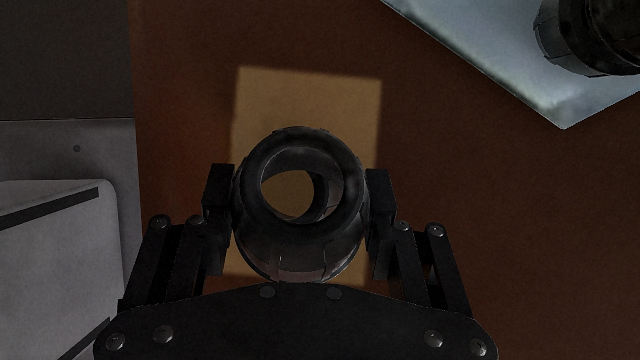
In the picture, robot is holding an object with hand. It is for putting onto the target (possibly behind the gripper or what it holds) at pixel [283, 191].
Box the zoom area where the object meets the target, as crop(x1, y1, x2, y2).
crop(180, 110, 430, 360)
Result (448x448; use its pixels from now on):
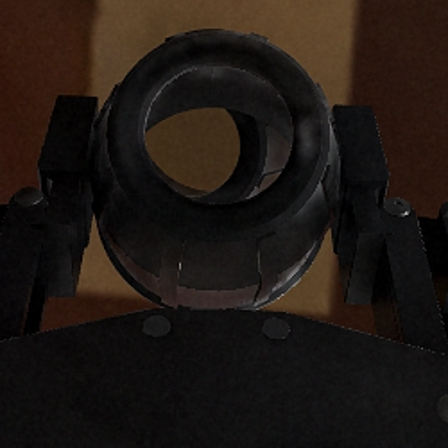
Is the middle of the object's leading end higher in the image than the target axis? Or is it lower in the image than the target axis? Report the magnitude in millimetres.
9.1 mm lower
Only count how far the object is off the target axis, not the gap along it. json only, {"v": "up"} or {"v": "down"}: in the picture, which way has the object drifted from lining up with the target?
{"v": "down"}
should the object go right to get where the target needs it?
no
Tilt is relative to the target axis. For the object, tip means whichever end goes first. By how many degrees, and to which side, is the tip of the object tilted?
7.8° to the left
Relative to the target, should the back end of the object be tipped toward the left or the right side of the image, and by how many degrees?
Toward the left side, 7.8 degrees
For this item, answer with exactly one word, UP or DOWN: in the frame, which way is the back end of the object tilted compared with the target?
UP
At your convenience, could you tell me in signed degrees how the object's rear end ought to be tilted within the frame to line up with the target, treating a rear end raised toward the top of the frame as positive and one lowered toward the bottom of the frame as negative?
-26.9°
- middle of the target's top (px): [185, 146]
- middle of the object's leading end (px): [212, 201]
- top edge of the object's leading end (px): [210, 92]
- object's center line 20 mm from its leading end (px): [215, 174]
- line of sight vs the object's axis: 13.9°
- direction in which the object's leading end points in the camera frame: [-0.06, 0.32, 0.95]
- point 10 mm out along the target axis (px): [178, 154]
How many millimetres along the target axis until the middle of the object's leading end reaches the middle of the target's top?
Can't tell exactly when looking along the axis: probably 0 to 20 mm. A look from the side would help.
